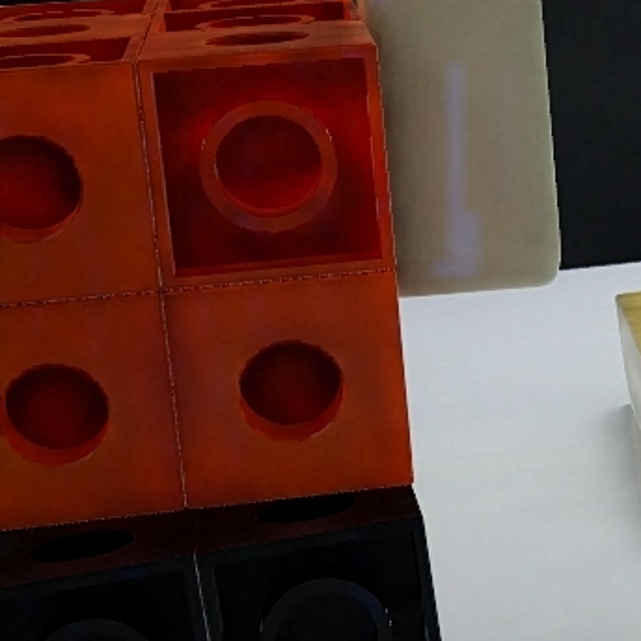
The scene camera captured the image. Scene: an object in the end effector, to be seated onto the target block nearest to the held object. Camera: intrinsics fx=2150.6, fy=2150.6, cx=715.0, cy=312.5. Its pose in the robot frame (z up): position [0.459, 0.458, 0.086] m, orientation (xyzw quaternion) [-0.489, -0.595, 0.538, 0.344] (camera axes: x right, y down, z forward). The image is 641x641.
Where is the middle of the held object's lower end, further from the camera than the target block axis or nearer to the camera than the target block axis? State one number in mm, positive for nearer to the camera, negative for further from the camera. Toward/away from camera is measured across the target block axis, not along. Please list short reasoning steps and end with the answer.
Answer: Lower end at (193, 417), target block at (198, 476)
Gap along the axis ≈ 5.1 mm
Pushed straight on, it lands at (201, 468)
Its miss has a component of 7.4 px further from the camera
Scale that way ≈ 2.3 px/mm
Offset = 7.4 / 2.3 = 3.2 mm
So: -3.2
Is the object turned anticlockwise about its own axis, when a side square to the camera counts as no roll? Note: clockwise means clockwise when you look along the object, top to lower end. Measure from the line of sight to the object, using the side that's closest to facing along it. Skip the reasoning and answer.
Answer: No
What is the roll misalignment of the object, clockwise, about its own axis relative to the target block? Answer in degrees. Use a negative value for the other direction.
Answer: 1
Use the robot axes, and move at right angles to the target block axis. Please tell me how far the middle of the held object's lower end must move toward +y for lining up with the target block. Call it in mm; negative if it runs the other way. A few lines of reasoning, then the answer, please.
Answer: Move to the right ≈ -0.5 mm, along [-0.53, 0.85, 0.00]
Move further from the camera ≈ -3.2 mm, along [-0.85, -0.53, 0.00]
y: -0.5 × 0.85 + -3.2 × -0.53 = 1.3 mm
So: 1.3
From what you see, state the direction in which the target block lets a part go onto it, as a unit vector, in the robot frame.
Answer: [0.00, 0.00, -1.00]
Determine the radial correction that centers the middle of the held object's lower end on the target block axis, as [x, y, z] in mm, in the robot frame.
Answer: [3.0, 1.3, 0.0]
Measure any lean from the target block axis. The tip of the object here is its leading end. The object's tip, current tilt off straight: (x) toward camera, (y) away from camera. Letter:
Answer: y
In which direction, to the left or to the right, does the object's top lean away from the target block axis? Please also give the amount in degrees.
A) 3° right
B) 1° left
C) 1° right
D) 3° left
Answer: A
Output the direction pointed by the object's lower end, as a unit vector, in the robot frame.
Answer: [-0.04, -0.08, -1.00]
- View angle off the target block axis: 77°
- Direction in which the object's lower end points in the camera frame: [0.05, 0.97, 0.25]
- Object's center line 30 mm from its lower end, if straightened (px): (142, 111)
